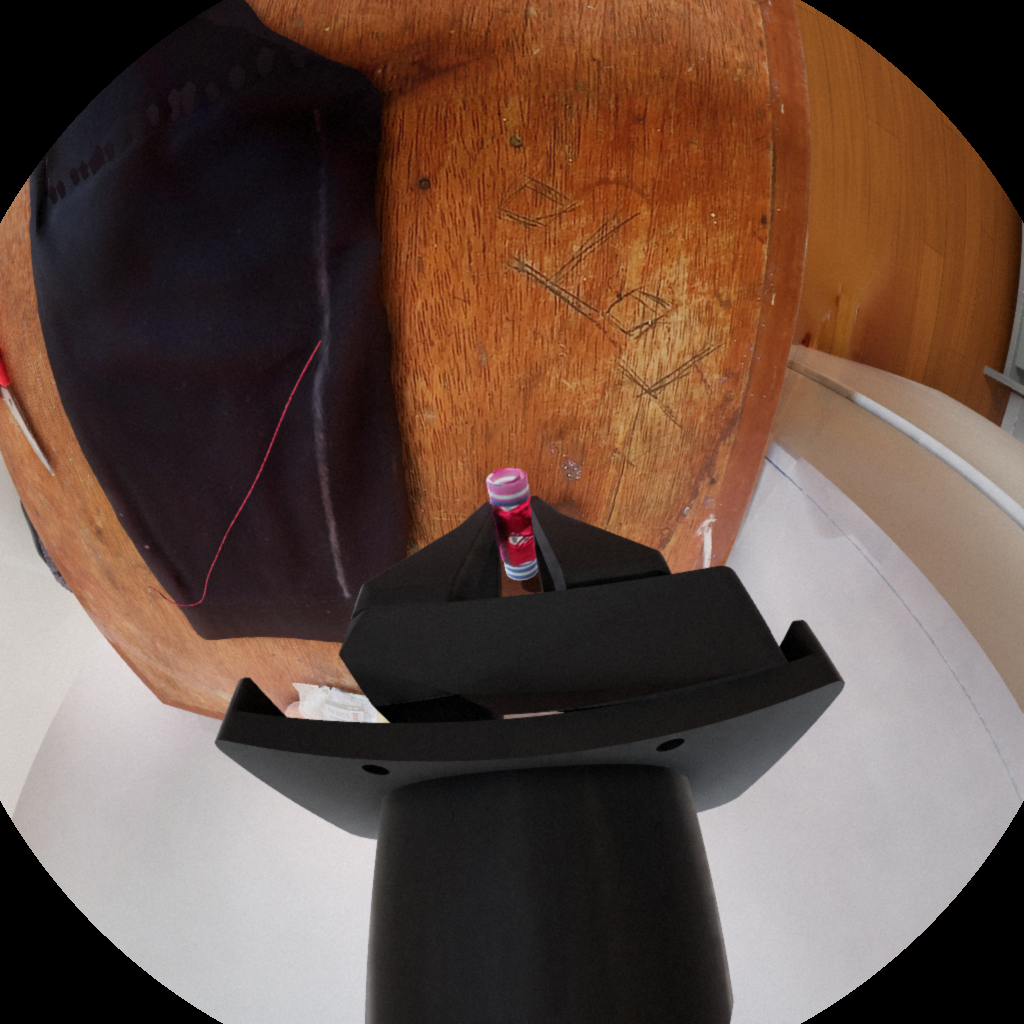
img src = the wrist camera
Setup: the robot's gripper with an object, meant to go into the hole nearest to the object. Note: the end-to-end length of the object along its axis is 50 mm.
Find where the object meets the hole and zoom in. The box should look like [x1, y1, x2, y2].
[440, 470, 630, 660]
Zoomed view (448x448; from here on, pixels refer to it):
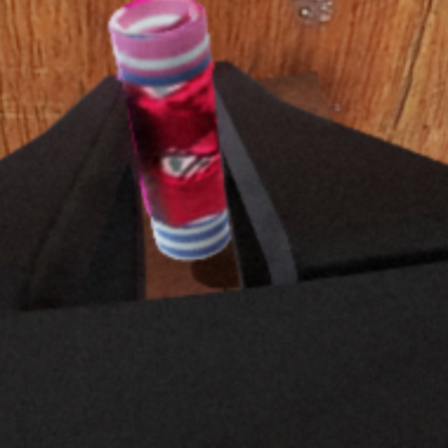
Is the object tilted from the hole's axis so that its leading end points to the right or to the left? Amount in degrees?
0 degrees
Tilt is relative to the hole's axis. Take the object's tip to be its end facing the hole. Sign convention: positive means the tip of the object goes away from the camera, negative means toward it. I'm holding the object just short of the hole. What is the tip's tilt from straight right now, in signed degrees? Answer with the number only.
11
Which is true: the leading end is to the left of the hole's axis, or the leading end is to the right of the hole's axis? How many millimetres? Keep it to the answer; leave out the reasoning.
5.8 mm left
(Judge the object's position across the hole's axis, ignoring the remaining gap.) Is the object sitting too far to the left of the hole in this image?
Yes
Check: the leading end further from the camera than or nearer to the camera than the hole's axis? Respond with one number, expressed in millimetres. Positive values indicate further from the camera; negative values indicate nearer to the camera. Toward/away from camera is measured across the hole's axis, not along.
-0.6
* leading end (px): [193, 236]
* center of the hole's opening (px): [231, 263]
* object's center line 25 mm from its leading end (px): [177, 139]
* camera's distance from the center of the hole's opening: 17.2 cm
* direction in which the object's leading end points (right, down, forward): [0.12, 0.70, 0.70]
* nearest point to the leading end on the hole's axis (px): [226, 228]
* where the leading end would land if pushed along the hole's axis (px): [200, 271]
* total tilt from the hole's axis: 11 degrees
